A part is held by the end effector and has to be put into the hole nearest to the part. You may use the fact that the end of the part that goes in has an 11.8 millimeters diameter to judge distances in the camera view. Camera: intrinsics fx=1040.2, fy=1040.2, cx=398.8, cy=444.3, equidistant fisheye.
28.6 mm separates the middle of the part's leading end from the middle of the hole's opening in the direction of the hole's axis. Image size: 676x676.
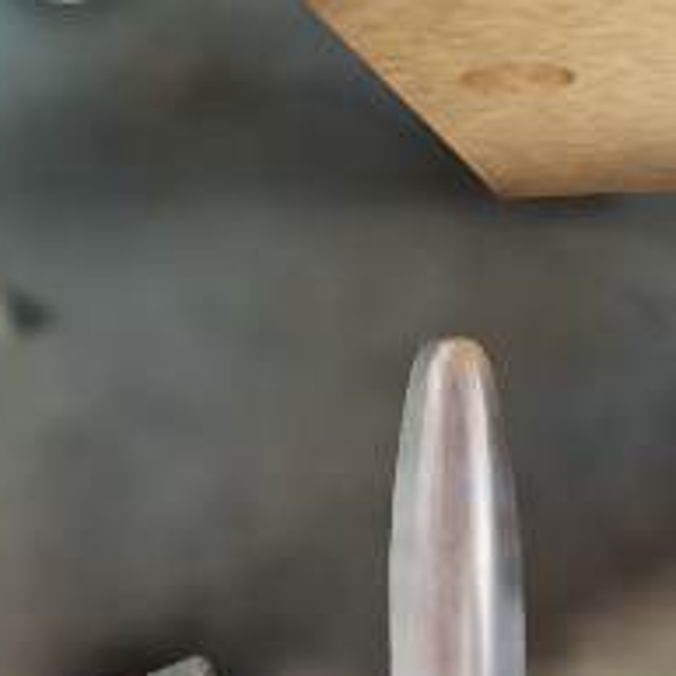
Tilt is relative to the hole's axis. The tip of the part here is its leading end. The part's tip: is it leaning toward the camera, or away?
away
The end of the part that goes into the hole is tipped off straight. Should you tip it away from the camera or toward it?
toward
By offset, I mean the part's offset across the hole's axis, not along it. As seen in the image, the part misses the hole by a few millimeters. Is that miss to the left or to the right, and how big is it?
To the left, 8.2 mm
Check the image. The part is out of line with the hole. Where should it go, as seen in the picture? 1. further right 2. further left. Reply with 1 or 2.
1
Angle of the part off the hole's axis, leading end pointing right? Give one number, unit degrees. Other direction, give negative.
0
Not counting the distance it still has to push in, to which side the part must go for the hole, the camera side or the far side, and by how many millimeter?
To the camera side, 2.3 mm.
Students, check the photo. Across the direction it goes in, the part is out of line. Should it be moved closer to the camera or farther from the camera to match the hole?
Closer
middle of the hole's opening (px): (517, 79)
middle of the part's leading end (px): (450, 340)
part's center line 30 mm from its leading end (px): (454, 616)
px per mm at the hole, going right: 9.1
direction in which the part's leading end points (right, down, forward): [-0.01, -1.00, 0.04]
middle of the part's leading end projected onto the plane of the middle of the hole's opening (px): (443, 87)
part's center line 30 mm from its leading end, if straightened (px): (456, 611)
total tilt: 6°
